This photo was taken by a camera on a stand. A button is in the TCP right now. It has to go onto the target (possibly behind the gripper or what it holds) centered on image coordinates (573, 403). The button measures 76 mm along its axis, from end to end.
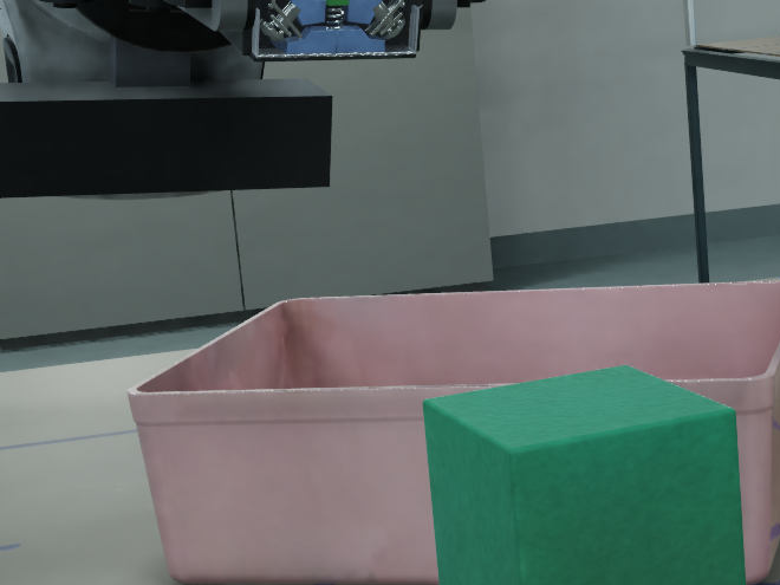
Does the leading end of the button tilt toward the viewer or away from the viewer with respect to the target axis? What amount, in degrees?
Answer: 11 degrees away

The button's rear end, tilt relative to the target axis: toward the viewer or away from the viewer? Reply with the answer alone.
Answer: Toward

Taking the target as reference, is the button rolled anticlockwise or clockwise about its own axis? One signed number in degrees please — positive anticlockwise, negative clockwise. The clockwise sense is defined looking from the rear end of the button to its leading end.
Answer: -1

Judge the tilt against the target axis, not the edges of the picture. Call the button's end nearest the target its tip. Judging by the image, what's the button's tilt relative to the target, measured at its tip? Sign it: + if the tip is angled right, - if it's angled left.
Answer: -8°

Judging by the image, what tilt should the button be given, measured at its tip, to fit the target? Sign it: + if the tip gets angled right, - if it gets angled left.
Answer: 8°

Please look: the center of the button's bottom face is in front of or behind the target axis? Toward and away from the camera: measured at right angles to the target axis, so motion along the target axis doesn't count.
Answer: Behind

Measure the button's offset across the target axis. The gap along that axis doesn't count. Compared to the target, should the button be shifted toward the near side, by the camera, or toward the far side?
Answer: Toward the near side, 6.4 mm.

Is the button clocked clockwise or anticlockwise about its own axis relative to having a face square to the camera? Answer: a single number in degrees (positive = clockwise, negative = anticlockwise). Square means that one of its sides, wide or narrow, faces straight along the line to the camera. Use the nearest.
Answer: -17
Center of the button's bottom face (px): (317, 43)
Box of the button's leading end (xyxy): [213, 25, 425, 63]
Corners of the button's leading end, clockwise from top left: (213, 28), (383, 25), (425, 58), (246, 63)
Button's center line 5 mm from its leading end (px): (318, 18)
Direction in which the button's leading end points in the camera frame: [-0.06, 0.92, 0.38]
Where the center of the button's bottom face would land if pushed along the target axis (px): (354, 414)
